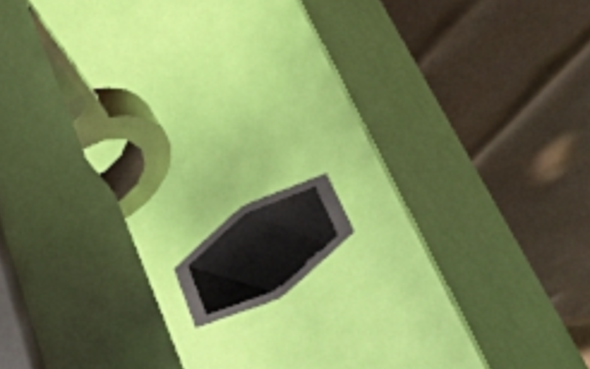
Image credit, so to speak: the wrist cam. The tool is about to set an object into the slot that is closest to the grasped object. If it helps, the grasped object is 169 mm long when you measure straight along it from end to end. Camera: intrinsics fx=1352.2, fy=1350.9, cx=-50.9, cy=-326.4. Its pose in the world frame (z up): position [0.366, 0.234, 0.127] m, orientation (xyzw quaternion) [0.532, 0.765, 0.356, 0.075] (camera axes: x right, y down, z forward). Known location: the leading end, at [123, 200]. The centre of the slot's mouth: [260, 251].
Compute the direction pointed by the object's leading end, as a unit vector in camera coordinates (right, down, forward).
[0.46, 0.72, 0.53]
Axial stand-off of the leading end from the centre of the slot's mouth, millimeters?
17.0 mm
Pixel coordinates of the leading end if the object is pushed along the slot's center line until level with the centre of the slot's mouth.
[205, 228]
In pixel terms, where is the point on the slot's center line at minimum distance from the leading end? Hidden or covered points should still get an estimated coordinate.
[178, 223]
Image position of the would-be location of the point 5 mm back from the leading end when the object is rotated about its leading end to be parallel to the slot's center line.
[96, 191]
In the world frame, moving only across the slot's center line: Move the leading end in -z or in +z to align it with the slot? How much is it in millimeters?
5.9 mm +z
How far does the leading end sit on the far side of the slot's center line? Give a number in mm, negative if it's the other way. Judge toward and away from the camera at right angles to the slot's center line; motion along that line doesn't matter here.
7.9
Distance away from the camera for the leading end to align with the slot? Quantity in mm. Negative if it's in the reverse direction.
-7.9
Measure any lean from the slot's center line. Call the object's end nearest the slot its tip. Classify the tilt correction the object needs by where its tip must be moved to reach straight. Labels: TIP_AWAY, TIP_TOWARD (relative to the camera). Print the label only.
TIP_TOWARD
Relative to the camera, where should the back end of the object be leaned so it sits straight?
Away from the camera
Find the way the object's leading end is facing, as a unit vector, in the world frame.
[0.61, 0.77, 0.18]
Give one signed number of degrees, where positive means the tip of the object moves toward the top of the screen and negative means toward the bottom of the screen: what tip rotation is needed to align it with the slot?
20.1
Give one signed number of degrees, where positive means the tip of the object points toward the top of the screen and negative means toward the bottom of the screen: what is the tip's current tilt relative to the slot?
-20.1
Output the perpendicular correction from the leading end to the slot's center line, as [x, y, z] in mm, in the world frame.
[-5.0, 1.9, 5.9]
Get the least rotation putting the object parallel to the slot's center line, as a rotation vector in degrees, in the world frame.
[-10, 4, 18]
